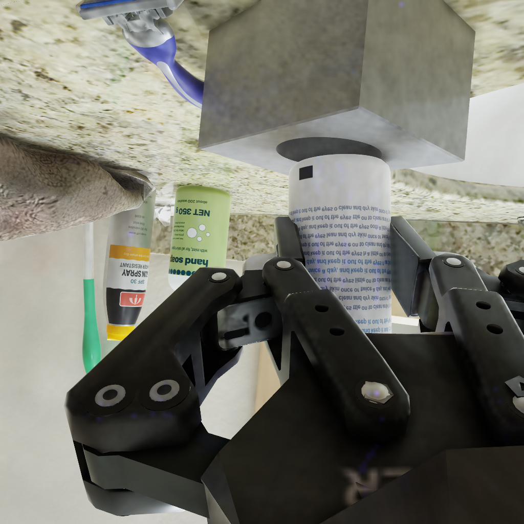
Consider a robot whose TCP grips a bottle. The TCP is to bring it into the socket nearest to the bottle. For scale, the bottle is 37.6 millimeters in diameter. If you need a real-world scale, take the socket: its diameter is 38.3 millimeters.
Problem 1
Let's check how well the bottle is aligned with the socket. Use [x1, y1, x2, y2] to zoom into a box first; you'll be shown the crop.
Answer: [240, 60, 470, 290]
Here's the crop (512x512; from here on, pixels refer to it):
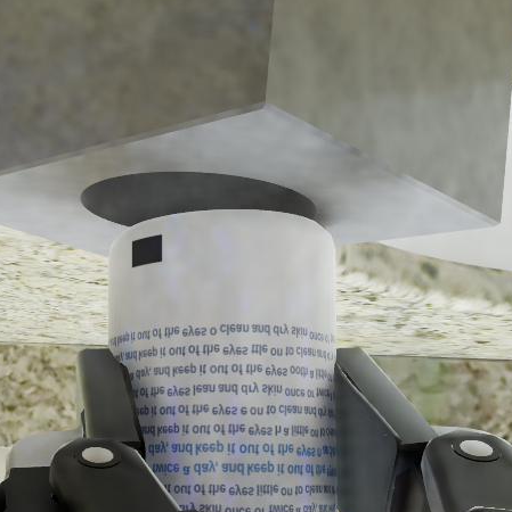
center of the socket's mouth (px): x=196, y=207
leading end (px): x=219, y=233
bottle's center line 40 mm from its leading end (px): x=220, y=470
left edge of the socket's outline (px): x=80, y=201
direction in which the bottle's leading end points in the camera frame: [0.01, -1.00, 0.04]
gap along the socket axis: 2.7 mm
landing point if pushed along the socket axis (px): x=221, y=217
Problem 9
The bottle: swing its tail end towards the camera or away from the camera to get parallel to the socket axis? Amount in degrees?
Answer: 0°
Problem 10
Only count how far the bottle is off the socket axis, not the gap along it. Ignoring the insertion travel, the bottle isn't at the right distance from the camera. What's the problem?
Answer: It's too far from the camera.
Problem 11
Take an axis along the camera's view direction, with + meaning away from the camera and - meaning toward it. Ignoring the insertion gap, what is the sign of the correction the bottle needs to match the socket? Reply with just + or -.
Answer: -
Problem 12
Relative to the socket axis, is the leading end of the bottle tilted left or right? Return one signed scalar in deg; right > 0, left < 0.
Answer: -5
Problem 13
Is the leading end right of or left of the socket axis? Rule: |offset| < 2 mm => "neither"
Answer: right
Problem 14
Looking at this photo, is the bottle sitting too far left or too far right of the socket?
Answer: It's sitting too far right.
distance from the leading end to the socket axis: 6.7 mm
